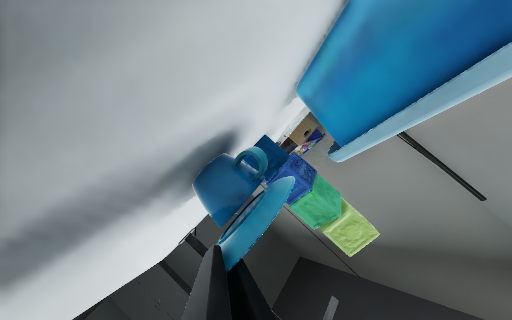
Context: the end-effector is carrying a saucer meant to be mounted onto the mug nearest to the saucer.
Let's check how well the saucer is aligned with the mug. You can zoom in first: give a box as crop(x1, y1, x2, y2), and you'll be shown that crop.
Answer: crop(190, 170, 330, 310)
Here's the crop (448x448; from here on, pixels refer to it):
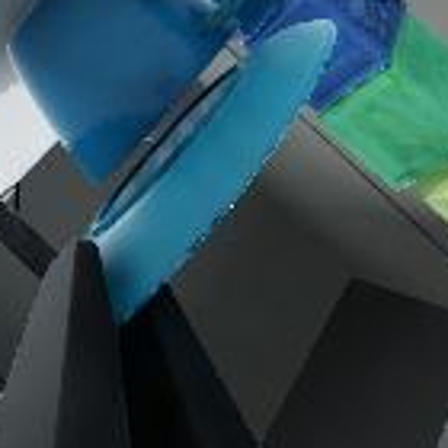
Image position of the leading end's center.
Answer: (168, 139)
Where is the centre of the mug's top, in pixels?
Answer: (171, 100)
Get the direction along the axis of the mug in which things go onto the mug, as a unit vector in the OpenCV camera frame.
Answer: [-0.74, -0.67, 0.07]
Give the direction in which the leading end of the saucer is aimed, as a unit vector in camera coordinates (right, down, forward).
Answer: [-0.73, -0.68, 0.08]
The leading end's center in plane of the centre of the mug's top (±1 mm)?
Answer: No
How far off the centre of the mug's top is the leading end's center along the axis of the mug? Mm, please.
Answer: 5 mm
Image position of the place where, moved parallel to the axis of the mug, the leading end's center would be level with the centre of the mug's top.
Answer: (152, 125)
